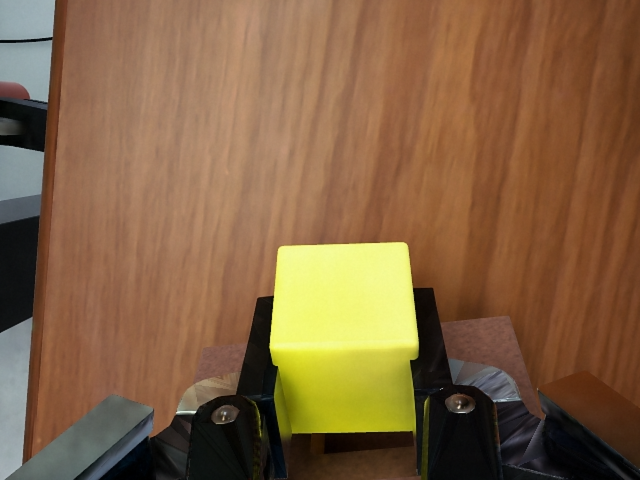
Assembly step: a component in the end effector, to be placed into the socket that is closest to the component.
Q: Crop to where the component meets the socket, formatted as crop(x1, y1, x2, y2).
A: crop(220, 150, 550, 480)
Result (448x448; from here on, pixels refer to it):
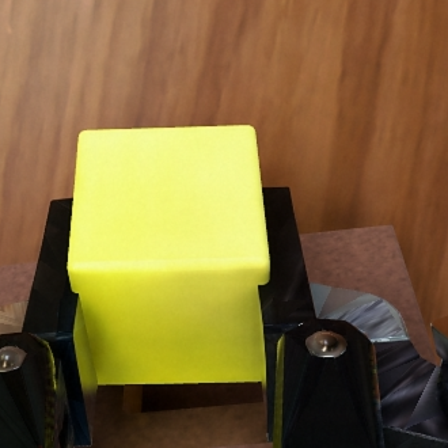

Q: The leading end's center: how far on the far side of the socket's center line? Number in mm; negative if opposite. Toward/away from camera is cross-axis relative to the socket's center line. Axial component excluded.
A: -5.9

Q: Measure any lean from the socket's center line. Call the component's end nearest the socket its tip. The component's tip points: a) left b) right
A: a

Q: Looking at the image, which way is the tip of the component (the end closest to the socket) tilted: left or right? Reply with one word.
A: left

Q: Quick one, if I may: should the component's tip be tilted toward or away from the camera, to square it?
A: Toward

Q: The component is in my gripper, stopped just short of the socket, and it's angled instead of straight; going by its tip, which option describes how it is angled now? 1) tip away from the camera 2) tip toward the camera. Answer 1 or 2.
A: 1

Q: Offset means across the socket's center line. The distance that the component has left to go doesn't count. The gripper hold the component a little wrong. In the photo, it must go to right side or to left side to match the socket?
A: Right side

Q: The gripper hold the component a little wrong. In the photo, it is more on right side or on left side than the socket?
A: Left side

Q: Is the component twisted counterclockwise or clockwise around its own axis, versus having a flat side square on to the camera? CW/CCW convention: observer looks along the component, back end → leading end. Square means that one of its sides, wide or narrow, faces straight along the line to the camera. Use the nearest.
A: clockwise

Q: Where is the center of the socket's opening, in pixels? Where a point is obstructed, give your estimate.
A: (209, 337)

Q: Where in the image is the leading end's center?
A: (176, 310)

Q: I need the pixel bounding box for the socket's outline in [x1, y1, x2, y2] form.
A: [119, 271, 306, 414]

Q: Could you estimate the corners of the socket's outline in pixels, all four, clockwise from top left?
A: (129, 286), (287, 271), (306, 398), (119, 414)

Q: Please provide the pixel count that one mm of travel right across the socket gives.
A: 5.5

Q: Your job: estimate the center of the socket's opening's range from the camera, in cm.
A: 17.3 cm

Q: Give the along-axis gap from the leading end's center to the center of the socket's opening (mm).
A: 13.1

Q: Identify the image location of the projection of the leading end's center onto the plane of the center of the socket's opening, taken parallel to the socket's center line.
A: (187, 365)

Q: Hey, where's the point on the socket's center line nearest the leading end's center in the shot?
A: (200, 283)
